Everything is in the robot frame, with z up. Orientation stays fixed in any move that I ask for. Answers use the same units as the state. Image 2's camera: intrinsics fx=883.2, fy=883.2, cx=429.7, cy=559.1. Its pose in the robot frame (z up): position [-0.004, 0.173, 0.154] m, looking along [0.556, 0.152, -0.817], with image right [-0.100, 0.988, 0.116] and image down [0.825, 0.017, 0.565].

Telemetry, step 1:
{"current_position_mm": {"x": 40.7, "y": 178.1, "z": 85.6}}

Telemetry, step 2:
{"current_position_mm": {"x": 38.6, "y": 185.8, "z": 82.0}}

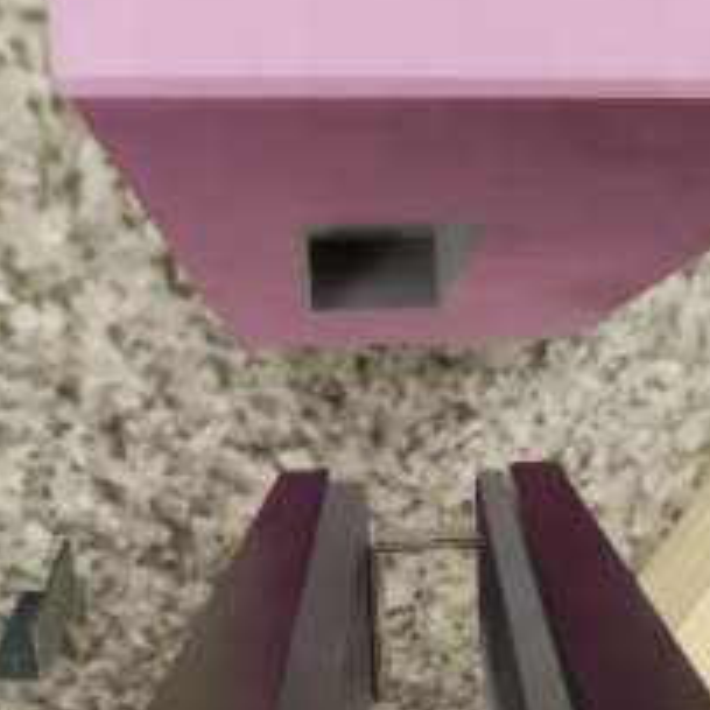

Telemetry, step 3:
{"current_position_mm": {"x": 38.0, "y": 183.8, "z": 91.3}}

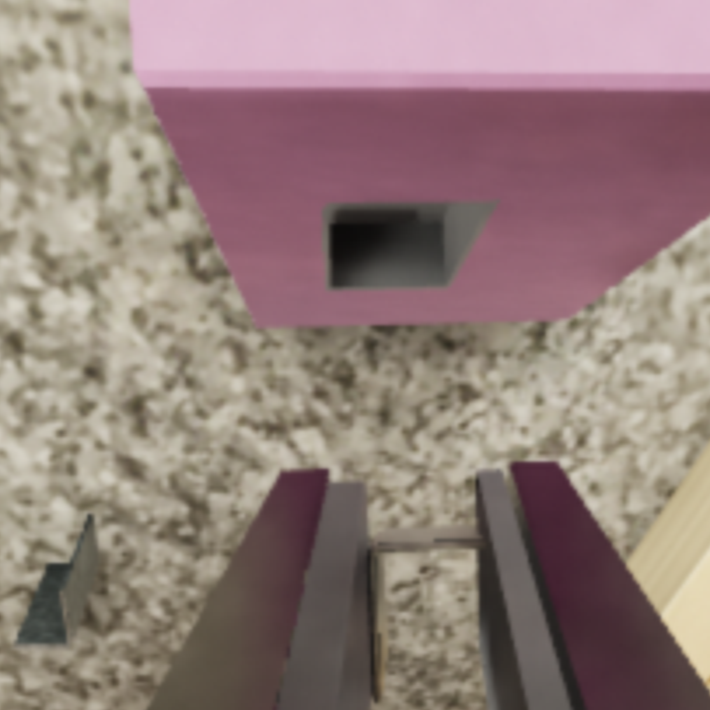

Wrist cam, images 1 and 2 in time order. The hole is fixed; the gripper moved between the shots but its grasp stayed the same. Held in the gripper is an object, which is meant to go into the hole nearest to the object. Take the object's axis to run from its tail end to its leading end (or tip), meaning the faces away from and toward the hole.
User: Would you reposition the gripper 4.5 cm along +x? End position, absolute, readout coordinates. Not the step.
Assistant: {"x": 83.0, "y": 183.8, "z": 91.3}
